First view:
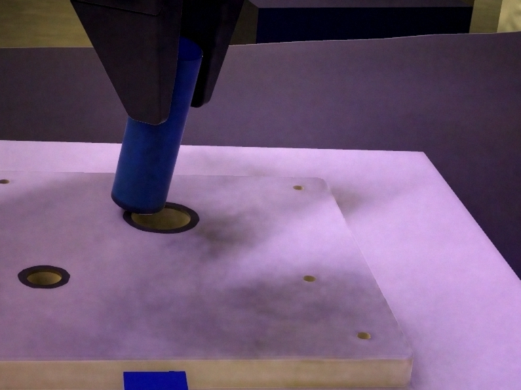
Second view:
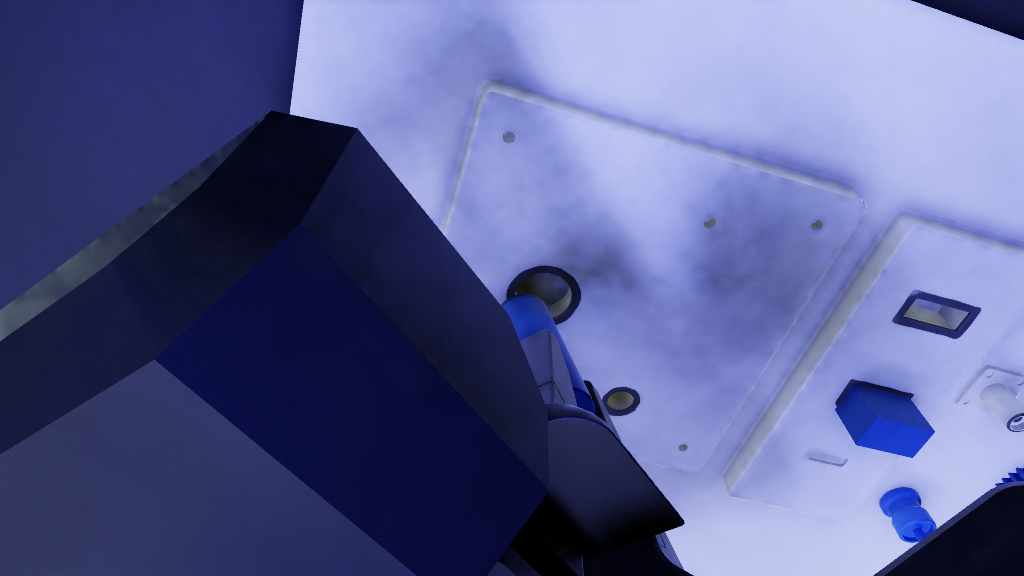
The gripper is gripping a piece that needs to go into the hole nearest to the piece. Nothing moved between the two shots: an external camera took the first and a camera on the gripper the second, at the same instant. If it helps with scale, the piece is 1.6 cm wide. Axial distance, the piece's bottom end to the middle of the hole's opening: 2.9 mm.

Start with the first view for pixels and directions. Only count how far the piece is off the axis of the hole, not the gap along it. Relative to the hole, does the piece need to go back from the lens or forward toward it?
Forward toward the lens, 4.3 mm.
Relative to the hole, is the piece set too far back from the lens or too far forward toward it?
Too far back from the lens, 4.3 mm.
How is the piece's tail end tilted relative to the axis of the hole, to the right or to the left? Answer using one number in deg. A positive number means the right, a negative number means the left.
9
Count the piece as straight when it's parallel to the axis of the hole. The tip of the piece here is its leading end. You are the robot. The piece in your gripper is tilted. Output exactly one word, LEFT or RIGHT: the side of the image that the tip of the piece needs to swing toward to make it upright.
RIGHT
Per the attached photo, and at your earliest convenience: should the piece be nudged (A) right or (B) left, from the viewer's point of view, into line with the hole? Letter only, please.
A
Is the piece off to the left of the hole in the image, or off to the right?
It's off to the left.
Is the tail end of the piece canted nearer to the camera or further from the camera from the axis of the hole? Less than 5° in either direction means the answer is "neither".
Nearer
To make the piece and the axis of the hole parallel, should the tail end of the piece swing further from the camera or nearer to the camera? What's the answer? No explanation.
Further
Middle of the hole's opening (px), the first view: (161, 216)
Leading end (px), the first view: (137, 200)
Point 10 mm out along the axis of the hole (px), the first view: (162, 185)
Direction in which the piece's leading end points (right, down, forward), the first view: [-0.25, 0.84, 0.48]
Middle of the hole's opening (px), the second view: (543, 297)
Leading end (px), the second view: (521, 316)
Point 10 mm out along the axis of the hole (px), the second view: (544, 316)
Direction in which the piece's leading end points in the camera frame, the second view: [-0.18, -0.43, 0.88]
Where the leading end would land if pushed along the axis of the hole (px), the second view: (521, 311)
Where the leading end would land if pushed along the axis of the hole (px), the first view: (137, 209)
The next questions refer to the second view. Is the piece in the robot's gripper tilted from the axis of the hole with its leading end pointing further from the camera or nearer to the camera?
Further
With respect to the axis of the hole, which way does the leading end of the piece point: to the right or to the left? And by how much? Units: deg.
10° left
